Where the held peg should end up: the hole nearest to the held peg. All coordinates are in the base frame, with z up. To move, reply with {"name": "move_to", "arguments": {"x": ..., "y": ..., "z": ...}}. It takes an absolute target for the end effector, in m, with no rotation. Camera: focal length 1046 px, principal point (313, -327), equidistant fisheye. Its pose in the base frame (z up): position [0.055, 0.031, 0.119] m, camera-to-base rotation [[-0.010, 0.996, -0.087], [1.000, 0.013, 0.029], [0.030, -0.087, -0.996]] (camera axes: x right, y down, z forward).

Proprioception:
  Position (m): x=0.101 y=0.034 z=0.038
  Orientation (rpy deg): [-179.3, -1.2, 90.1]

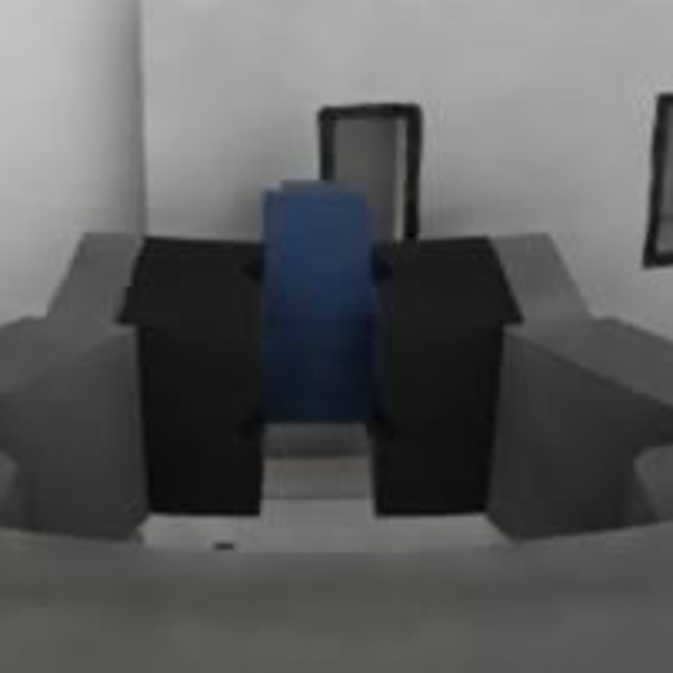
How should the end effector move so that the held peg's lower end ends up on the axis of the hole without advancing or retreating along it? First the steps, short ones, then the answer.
Now at x=0.101 y=0.034 z=0.038
Move by x=-0.003 y=0.006 z=0.000
x: 0.101 - 0.003 = 0.098
y: 0.034 + 0.006 = 0.040
z: 0.038 + 0.000 = 0.038
Answer: {"name": "move_to", "arguments": {"x": 0.098, "y": 0.040, "z": 0.038}}
